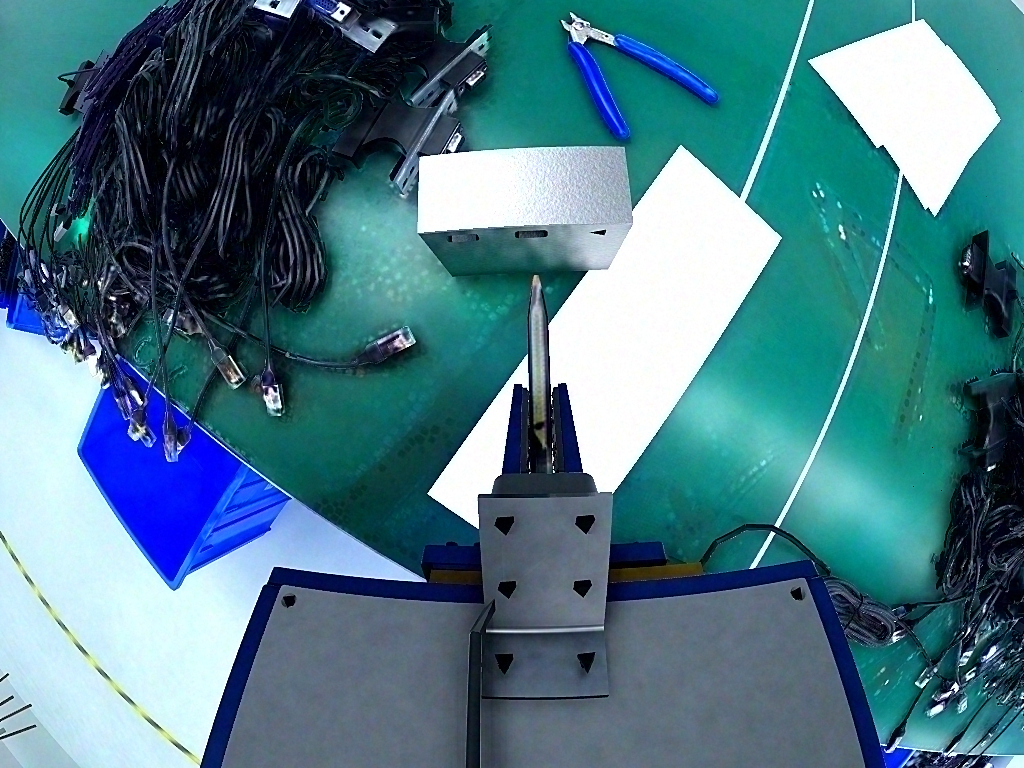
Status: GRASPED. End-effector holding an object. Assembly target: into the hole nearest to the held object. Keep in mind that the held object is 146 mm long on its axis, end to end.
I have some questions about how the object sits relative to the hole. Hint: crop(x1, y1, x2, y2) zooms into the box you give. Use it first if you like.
crop(470, 210, 610, 350)
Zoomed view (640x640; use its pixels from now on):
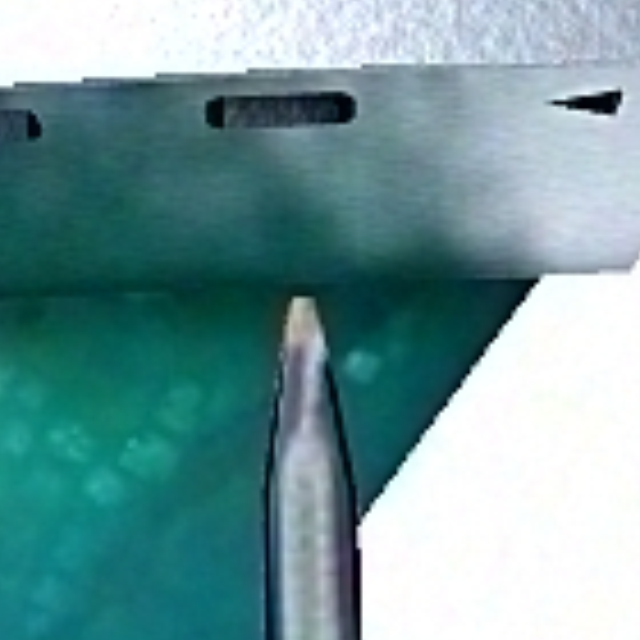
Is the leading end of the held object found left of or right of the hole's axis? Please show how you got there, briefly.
Leading end at [302, 299], hole at [280, 111]
Gap along the axis ≈ 20.7 mm
Pushed straight in, it lands at [294, 107]
Its miss has a component of 14.2 px right
Scale that way ≈ 9.65 px/mm
Offset = 14.2 / 9.65 = 1.5 mm
So: Right
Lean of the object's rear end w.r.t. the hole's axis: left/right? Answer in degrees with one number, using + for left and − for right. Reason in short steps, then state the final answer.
Leading end at [302, 299]
30 mm back along its center line: [312, 591]
If it were straight, that would be at [314, 591]
The difference has a component of 2.1 px left
At about 10.03 px/mm, that's 2.1 / 10.03 = 0.2 mm
Its rear end leans asin(0.2 / 30) = 0° that way
So: 0
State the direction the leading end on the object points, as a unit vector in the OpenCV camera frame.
[-0.03, -1.00, 0.02]
